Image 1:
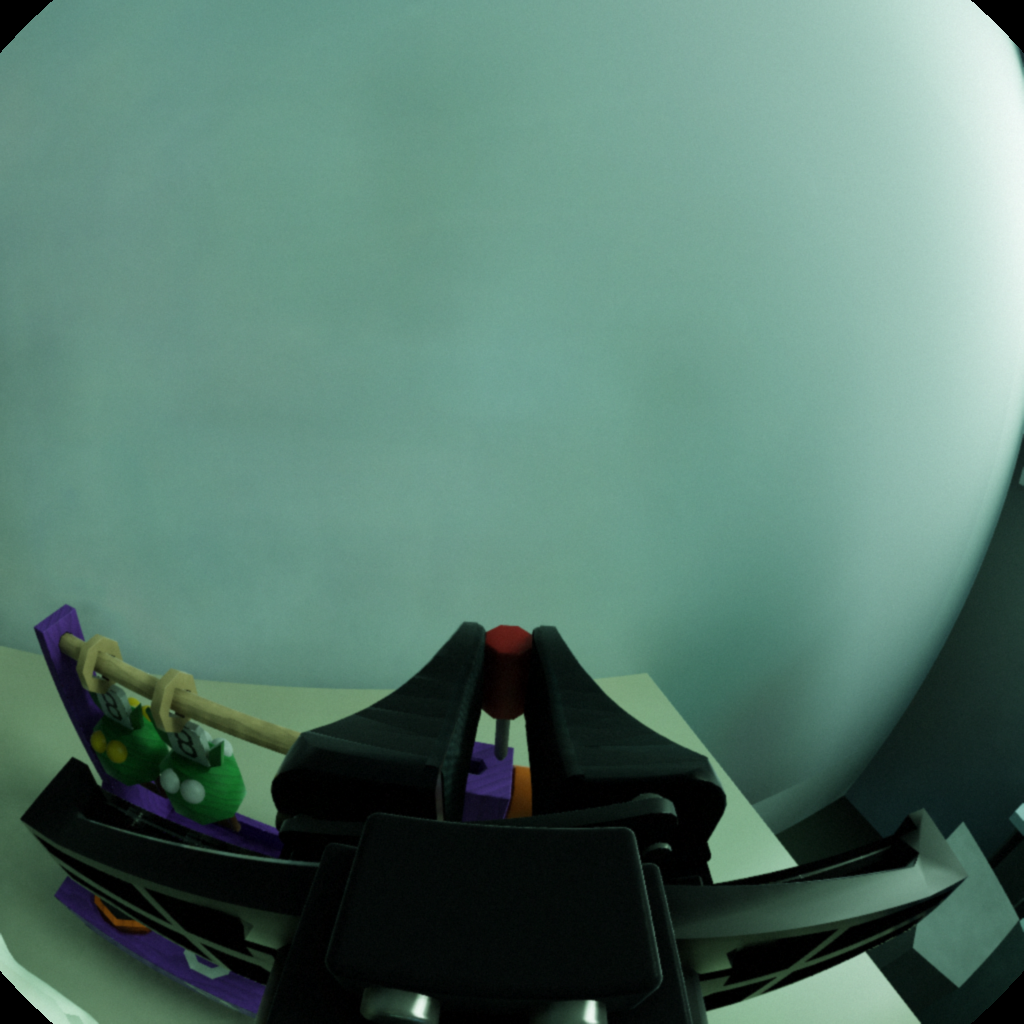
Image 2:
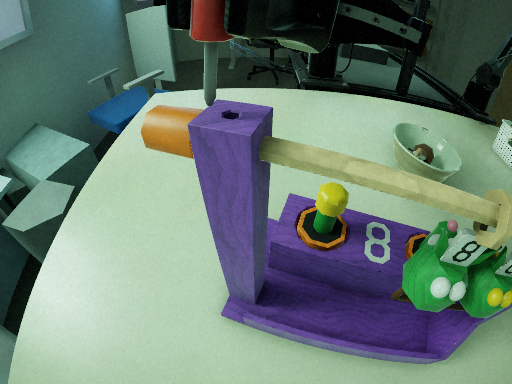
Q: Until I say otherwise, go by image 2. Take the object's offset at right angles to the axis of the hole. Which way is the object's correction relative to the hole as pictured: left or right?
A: Right

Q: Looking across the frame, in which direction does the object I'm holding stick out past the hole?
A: To the left.

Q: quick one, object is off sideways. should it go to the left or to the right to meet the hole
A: to the right

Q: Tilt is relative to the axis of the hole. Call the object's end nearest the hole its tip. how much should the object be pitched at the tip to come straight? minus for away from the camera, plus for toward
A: +2°

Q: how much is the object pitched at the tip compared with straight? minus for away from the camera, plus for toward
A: -2°

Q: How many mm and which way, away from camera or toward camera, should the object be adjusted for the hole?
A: 2.1 mm toward the camera.

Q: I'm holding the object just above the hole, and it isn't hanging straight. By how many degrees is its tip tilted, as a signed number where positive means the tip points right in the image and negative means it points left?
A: -7°

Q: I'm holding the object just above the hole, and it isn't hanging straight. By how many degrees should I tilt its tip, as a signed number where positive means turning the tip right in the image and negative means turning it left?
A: 7°

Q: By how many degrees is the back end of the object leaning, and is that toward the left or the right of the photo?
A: 7°, toward the right.
